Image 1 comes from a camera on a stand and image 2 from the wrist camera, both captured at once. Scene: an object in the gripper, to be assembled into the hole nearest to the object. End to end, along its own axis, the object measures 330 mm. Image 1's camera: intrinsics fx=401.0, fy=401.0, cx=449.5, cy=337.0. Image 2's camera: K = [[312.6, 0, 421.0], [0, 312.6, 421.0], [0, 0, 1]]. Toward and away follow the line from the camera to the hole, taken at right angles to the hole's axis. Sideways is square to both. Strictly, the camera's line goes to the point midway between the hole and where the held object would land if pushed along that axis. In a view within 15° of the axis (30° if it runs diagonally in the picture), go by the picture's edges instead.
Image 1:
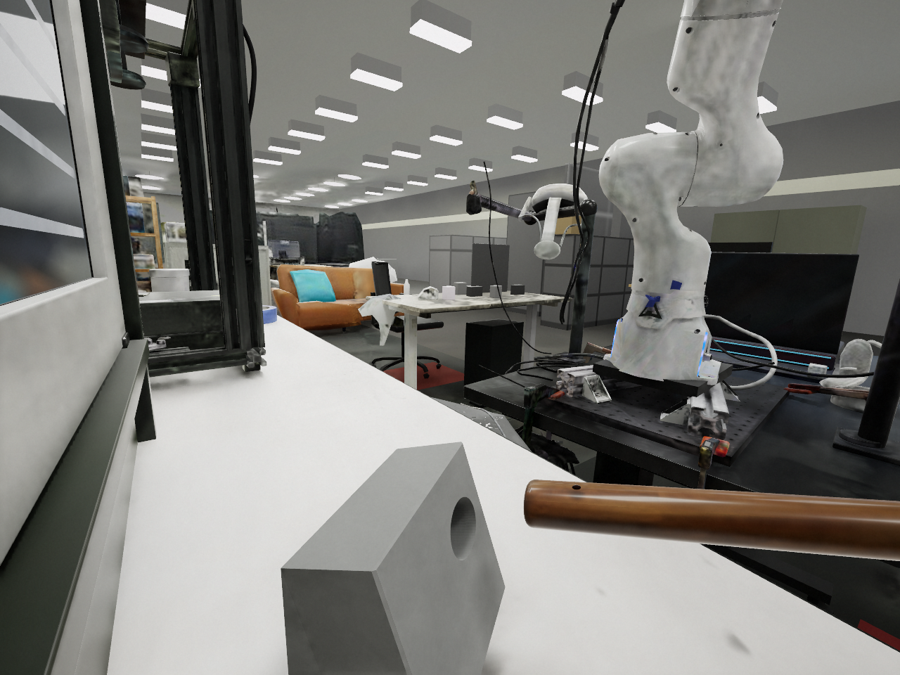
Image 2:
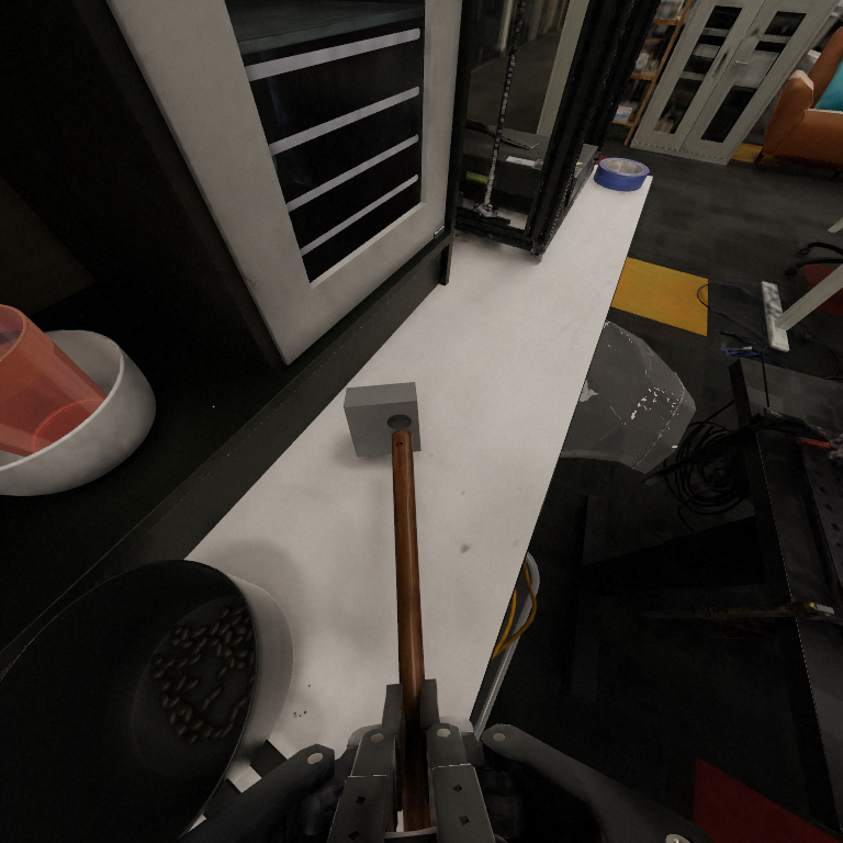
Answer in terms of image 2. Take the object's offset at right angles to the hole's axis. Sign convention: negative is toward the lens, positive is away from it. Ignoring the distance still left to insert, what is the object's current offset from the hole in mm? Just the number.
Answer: -6.8
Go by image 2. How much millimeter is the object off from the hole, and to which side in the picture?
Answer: 1.7 mm to the right
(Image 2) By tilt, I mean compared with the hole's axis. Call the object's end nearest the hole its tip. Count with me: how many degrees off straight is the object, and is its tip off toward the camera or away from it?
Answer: 7 degrees, toward the camera.
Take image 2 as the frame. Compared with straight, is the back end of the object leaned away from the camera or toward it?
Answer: Away from the camera
